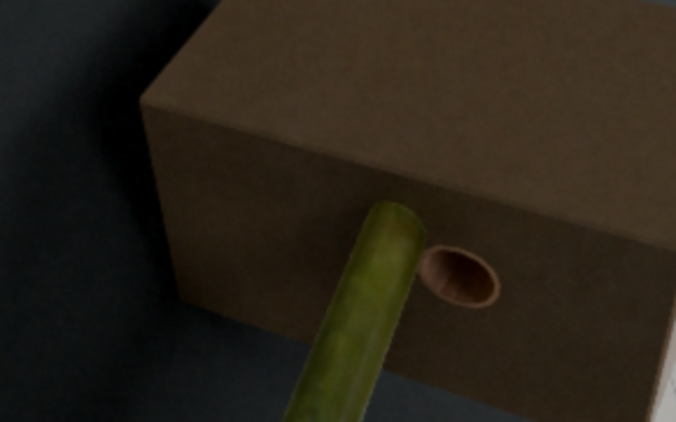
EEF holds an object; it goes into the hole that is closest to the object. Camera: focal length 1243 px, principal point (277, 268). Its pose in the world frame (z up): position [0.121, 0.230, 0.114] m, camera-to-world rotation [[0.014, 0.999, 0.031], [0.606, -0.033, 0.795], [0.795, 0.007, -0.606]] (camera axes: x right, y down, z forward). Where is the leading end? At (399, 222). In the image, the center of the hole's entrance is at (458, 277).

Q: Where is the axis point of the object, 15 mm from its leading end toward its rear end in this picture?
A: (357, 318)
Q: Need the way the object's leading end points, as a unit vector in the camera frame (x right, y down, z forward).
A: [0.36, -0.69, 0.63]
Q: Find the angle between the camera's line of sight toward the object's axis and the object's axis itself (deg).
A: 47
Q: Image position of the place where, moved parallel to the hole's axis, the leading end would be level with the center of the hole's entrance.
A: (401, 219)
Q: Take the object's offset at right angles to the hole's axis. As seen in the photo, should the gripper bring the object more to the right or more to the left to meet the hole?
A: It should bring it more to the right.
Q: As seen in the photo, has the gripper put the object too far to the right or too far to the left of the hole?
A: It has put it too far to the left.
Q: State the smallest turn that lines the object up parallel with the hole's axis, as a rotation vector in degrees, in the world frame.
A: [4, 4, -1]
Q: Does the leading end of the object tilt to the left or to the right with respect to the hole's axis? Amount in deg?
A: 5° left
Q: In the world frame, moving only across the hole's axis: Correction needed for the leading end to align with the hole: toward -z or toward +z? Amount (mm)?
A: 4 mm +z
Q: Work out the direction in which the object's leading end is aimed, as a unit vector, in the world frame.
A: [-0.67, 0.74, -0.10]
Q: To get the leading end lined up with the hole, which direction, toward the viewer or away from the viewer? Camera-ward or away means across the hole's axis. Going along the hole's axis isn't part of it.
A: away
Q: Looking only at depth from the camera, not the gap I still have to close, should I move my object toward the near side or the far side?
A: Toward the far side.
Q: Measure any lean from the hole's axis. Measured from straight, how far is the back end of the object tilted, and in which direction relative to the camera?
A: 3°, toward the camera
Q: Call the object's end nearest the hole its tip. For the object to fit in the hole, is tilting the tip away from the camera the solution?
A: No
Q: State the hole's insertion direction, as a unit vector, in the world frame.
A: [-0.66, 0.75, 0.00]
